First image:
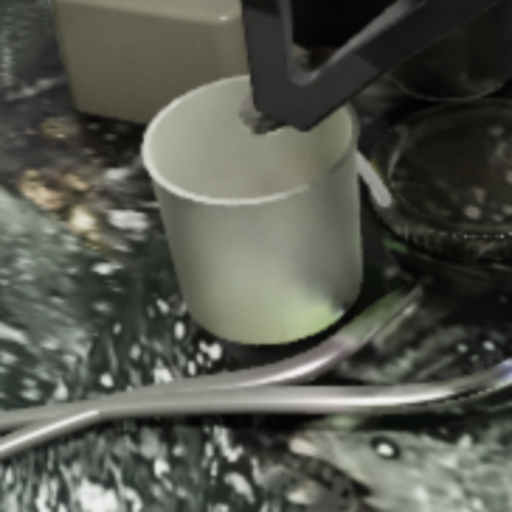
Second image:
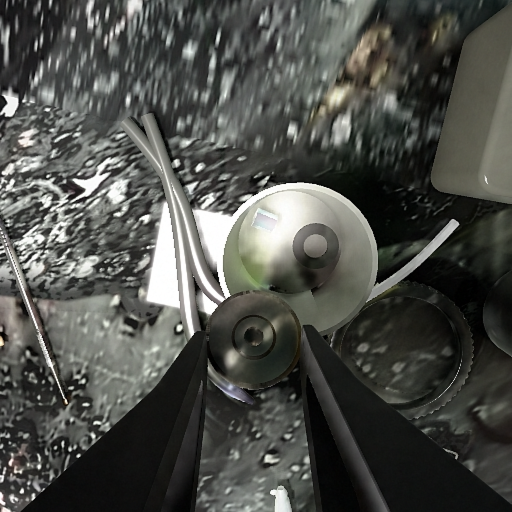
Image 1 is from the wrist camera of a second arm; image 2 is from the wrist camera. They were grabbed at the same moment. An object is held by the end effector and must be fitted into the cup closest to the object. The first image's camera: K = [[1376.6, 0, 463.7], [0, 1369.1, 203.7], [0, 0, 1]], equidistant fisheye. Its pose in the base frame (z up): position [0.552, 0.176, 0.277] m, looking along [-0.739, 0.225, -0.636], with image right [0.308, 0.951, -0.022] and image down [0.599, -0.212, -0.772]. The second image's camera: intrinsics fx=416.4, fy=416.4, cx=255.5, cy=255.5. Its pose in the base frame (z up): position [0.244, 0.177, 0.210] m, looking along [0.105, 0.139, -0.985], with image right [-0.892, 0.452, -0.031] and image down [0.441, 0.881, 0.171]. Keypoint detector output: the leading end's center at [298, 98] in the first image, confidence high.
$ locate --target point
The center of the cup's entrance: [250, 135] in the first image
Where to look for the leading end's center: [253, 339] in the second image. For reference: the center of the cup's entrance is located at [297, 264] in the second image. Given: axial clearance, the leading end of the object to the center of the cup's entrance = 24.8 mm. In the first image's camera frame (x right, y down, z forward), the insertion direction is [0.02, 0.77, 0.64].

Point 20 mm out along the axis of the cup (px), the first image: [241, 75]
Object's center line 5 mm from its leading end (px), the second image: [253, 337]
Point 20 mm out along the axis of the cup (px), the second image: [301, 275]
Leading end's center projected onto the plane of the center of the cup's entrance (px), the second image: [255, 315]
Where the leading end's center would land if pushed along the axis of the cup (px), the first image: [307, 175]

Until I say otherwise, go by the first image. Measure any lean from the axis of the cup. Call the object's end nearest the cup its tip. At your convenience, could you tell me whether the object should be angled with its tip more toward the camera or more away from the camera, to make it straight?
Away

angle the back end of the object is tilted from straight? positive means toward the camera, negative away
-14°

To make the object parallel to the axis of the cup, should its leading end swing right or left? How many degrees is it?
Left, 27°

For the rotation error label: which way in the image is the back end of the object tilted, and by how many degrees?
Left, 27°

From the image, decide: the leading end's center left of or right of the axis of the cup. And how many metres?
Right, 0.0139 m

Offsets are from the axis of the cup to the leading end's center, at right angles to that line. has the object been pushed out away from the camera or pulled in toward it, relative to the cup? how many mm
pulled in toward the camera, 21.3 mm
